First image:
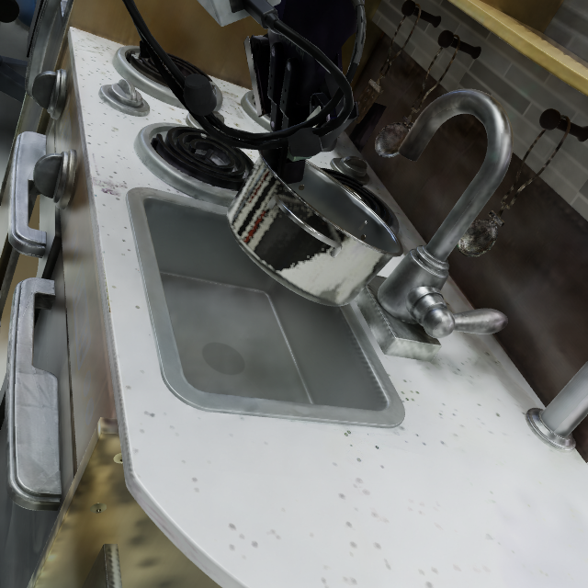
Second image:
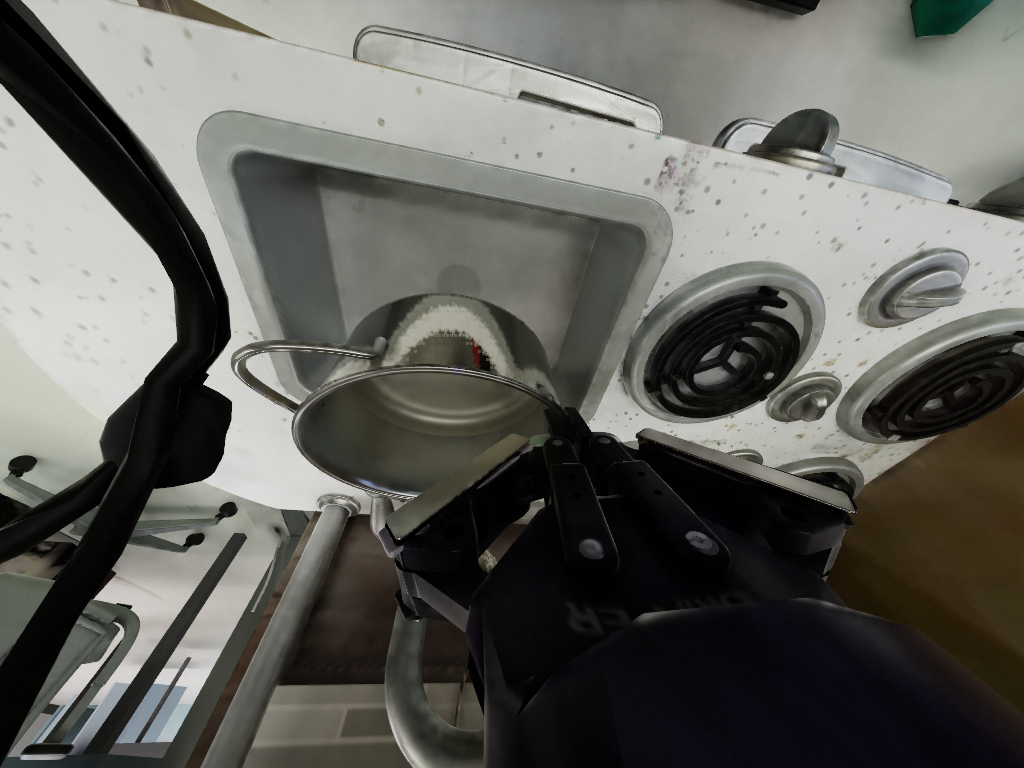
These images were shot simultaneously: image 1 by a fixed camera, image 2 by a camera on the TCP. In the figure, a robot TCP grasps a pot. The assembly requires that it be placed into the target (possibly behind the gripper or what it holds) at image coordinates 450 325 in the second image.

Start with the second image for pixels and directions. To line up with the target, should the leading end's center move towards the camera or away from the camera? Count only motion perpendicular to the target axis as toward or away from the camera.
towards
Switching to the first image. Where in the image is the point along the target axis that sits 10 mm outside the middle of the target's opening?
[263, 284]
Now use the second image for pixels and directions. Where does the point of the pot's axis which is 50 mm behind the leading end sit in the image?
[445, 436]
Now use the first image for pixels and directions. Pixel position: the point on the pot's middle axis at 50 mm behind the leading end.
[323, 209]
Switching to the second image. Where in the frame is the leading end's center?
[452, 366]
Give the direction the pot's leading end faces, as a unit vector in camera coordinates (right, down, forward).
[-0.05, -0.76, 0.64]
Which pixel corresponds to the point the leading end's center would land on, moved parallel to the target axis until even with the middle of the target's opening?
[458, 341]
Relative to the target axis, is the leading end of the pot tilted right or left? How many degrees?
left, 5 degrees
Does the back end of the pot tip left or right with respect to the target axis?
right
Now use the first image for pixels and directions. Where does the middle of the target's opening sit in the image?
[257, 294]
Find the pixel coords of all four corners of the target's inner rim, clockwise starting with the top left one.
[140, 193], [302, 233], [395, 412], [187, 390]
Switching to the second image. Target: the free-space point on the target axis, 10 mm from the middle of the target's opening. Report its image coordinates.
[448, 332]
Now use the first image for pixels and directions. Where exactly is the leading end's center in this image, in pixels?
[285, 260]
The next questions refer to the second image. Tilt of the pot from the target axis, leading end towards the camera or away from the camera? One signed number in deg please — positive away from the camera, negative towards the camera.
-11
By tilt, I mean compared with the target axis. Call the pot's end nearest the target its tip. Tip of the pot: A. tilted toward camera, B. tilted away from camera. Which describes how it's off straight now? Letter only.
A
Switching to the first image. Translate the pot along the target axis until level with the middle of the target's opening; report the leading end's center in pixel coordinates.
[269, 291]
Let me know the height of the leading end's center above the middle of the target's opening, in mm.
31 mm
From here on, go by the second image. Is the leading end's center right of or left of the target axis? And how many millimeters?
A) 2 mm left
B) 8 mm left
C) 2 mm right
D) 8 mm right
D
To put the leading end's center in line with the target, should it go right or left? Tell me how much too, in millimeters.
left, 8 mm
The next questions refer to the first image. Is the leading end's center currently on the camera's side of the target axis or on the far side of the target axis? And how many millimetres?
far side, 11 mm
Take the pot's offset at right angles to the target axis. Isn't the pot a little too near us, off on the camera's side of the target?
No
